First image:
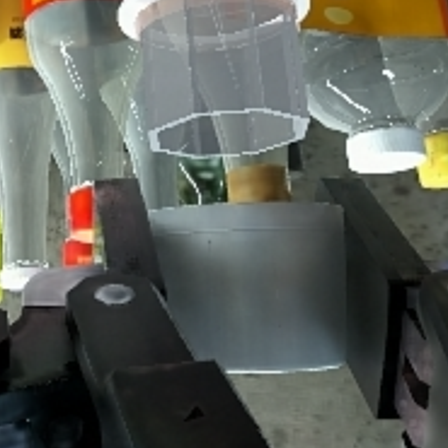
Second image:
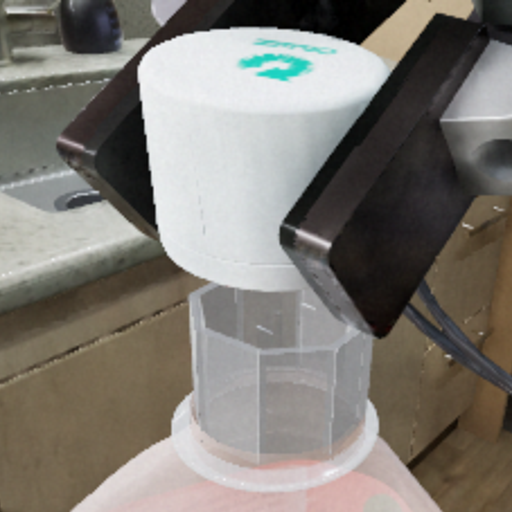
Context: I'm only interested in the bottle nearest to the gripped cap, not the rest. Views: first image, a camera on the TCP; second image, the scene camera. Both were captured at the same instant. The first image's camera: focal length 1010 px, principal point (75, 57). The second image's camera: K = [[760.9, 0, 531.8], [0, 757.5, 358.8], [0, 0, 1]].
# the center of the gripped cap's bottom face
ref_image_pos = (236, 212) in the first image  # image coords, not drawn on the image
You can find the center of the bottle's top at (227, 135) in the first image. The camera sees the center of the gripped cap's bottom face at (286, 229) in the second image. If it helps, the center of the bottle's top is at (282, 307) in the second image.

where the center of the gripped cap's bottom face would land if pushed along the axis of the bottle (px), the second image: (284, 307)
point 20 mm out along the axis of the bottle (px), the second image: (285, 181)

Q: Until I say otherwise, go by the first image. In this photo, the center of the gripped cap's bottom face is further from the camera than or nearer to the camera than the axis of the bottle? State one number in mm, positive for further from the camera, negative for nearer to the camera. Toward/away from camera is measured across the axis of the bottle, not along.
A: -0.2

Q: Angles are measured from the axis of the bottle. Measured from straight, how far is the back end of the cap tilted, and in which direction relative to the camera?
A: 7°, away from the camera

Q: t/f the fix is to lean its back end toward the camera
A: true
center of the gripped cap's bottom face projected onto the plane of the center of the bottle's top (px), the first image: (228, 134)
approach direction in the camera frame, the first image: [-0.05, -0.93, 0.37]

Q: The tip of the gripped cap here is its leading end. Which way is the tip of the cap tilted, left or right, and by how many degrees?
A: Right, 2 degrees

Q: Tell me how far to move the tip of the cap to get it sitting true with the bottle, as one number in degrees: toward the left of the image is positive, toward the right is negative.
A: 2°
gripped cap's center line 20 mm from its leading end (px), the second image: (273, 89)
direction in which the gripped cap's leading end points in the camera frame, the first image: [-0.03, -0.97, 0.25]
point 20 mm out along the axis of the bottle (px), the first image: (240, 258)
